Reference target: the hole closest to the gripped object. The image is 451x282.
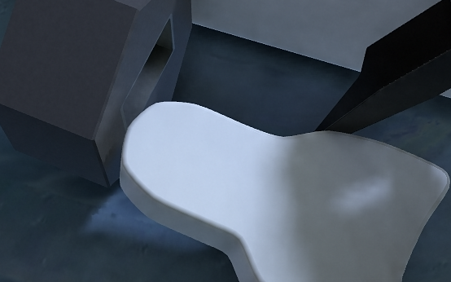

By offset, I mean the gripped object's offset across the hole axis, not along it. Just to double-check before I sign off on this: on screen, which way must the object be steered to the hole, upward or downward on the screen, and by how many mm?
Upward, 18.2 mm
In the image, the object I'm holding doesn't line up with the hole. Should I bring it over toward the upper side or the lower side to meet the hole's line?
upper
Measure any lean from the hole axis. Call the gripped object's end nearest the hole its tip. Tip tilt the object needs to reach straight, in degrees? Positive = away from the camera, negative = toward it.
+7°
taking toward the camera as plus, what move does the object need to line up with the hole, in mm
-9.0 mm
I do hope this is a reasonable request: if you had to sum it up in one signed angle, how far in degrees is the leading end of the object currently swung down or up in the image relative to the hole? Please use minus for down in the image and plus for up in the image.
+3°
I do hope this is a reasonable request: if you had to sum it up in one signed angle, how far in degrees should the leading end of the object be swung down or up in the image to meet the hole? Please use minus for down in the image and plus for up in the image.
-3°
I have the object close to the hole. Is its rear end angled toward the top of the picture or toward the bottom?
Bottom
